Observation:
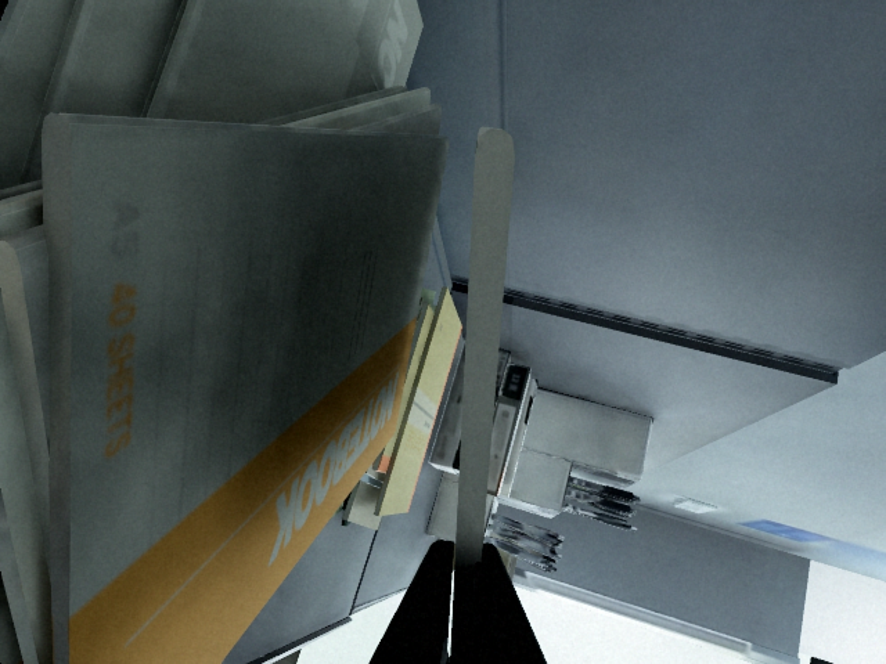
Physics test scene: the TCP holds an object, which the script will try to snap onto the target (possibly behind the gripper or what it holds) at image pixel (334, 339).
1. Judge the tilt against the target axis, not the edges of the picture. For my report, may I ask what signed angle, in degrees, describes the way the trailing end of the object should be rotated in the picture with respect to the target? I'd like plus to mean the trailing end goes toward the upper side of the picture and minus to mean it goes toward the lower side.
-12°

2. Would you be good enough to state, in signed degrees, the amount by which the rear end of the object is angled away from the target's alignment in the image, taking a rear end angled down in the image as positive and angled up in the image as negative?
-12°

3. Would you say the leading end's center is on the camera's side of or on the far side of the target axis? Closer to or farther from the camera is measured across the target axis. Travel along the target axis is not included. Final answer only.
far side

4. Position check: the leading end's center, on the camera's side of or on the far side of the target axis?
far side

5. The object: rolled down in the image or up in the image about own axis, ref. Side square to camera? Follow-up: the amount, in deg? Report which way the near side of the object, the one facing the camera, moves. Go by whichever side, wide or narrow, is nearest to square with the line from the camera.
21 degrees down

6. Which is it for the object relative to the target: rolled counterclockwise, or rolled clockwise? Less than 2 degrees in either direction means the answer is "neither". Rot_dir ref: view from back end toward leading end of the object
neither

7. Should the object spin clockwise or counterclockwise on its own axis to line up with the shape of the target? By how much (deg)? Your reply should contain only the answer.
0 degrees

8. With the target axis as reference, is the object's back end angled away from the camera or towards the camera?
away

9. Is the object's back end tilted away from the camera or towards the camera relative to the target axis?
away

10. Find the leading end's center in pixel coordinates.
[465, 374]

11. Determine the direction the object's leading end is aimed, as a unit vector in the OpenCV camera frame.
[-1.00, -0.05, 0.04]

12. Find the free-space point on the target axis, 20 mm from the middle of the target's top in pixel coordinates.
[398, 356]

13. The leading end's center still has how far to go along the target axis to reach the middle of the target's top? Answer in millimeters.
39.4 mm

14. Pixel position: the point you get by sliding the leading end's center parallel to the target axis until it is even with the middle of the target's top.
[340, 341]

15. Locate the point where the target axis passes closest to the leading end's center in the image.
[462, 373]
